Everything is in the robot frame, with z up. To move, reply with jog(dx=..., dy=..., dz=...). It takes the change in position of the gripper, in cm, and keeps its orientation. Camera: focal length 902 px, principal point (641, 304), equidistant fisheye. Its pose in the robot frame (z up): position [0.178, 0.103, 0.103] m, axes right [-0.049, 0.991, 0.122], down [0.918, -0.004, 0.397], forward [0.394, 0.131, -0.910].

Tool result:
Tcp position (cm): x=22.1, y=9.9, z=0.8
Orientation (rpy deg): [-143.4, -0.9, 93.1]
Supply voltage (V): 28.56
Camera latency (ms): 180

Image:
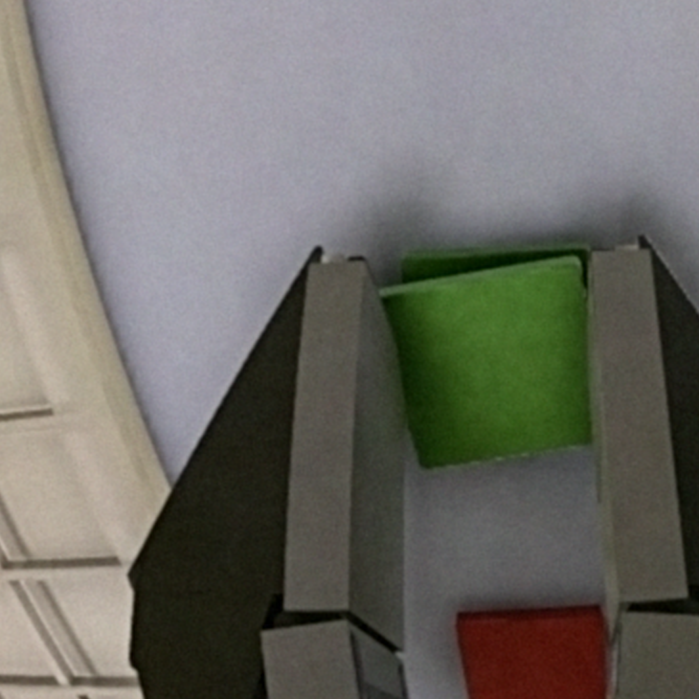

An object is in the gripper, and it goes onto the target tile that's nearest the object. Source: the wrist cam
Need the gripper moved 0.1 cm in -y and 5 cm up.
jog(dx=0.0, dy=-0.1, dz=5.0)
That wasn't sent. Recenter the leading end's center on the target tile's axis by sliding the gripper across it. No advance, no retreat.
jog(dx=0.2, dy=0.0, dz=0.0)
